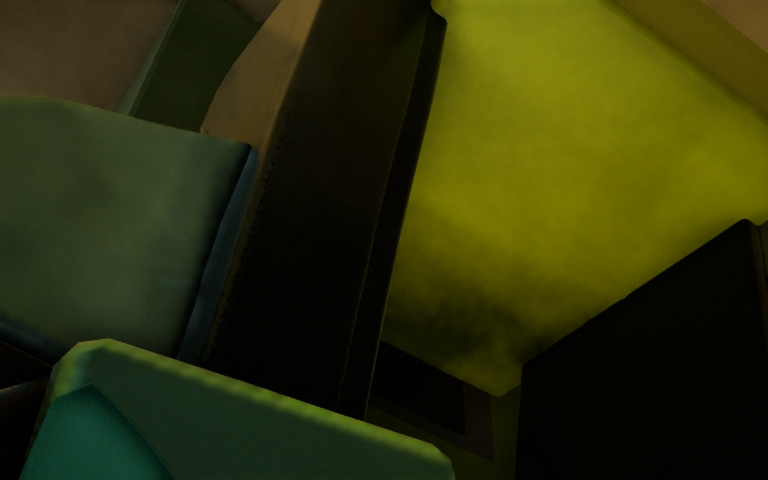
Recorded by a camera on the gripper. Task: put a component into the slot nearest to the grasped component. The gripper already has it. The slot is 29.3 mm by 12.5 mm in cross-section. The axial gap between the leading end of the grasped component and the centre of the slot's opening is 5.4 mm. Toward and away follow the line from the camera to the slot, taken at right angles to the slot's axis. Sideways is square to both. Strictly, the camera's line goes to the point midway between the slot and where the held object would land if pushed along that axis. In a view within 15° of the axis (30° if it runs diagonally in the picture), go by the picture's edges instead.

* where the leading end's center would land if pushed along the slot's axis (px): x=333, y=319
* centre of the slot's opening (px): x=331, y=315

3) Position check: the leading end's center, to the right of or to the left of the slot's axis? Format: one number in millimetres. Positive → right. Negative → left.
0.4

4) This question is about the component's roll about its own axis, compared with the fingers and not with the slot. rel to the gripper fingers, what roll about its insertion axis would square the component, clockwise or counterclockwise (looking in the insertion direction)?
clockwise

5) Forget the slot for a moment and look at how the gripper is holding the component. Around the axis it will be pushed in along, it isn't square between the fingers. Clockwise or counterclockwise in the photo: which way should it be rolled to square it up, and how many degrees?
clockwise, 2.6 degrees
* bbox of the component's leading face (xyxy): [209, 159, 496, 403]
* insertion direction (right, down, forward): [-0.58, 0.60, 0.55]

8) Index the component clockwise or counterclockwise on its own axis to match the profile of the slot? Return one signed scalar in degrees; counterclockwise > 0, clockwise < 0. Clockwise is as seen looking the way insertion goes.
-1.1

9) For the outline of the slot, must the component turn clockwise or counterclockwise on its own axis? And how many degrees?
clockwise, 1.1 degrees

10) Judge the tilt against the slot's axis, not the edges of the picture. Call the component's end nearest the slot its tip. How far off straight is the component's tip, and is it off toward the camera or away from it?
3.0°, away from the camera

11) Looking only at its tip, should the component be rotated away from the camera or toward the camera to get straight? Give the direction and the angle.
Toward the camera, 3.0°
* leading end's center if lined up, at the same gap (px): x=366, y=279

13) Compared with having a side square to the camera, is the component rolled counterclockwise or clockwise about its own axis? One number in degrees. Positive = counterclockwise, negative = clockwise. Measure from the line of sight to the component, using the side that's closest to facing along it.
29.7
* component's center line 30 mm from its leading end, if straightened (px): x=630, y=17
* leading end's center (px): x=368, y=283

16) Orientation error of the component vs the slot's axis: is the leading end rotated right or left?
left

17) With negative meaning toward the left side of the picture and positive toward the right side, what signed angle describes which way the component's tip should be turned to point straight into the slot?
+2.6°

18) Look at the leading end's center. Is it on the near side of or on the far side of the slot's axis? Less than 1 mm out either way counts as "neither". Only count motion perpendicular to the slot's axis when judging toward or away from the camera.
neither
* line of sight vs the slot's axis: 50.8 degrees
